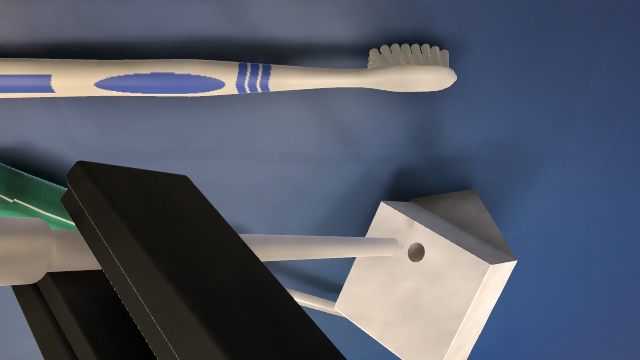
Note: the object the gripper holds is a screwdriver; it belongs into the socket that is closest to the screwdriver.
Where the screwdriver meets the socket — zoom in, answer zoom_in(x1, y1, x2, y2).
zoom_in(360, 200, 460, 300)
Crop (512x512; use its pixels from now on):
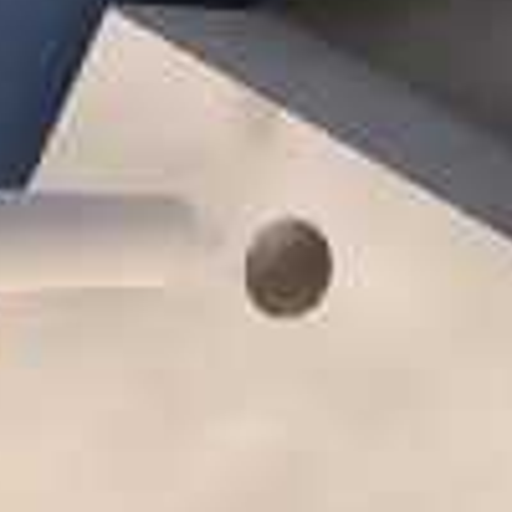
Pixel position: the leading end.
(215, 238)
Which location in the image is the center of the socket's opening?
(287, 268)
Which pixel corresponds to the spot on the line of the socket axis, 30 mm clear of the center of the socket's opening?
(70, 290)
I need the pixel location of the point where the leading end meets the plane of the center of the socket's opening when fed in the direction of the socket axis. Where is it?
(260, 235)
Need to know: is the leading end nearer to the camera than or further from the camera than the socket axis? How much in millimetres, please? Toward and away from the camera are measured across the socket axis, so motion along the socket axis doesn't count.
1.8 mm further
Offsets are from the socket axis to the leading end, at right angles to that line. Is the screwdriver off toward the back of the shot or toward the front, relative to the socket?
Toward the back
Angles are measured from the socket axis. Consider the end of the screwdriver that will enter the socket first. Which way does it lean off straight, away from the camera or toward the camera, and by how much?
Away from the camera, 6°
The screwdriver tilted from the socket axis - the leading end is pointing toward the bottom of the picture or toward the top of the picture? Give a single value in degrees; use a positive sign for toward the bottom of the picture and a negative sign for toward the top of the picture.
2
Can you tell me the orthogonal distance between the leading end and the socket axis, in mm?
3.1
